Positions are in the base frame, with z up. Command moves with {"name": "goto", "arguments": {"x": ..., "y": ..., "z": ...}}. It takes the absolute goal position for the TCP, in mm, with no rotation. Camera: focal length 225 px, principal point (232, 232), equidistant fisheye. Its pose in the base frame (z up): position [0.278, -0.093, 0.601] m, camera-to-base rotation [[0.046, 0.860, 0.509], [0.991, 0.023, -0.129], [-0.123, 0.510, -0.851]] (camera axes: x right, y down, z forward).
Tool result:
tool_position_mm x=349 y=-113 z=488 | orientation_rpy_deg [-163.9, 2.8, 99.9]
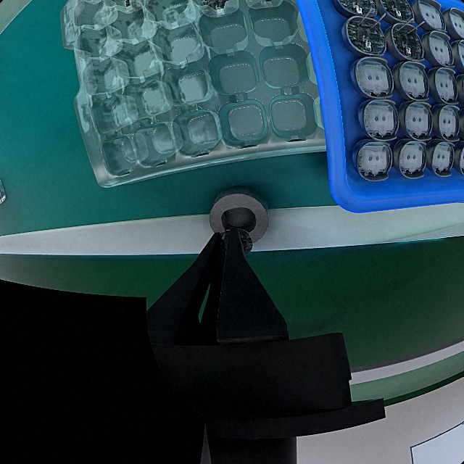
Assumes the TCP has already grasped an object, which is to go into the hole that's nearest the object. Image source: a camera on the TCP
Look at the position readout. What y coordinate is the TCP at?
-113
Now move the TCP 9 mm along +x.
{"name": "goto", "arguments": {"x": 358, "y": -113, "z": 488}}
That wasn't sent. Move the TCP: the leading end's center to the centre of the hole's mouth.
{"name": "goto", "arguments": {"x": 346, "y": -112, "z": 463}}
